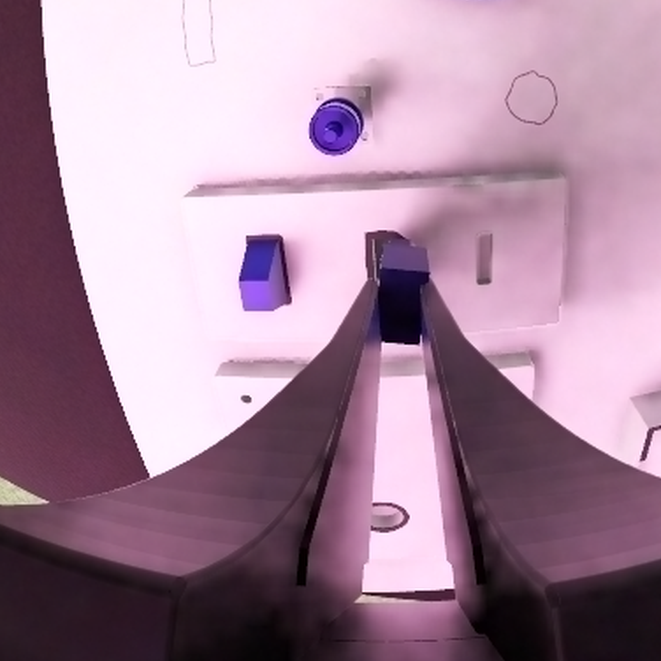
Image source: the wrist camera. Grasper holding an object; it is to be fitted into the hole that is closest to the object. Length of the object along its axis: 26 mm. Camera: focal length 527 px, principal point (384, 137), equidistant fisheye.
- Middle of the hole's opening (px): (390, 266)
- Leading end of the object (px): (400, 265)
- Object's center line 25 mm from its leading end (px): (400, 305)
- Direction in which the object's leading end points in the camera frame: [0.03, -0.17, 0.98]
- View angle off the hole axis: 25 degrees
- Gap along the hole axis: 0.0036 m
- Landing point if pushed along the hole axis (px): (400, 260)

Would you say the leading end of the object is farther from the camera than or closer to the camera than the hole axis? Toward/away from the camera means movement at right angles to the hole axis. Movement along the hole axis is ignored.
Closer
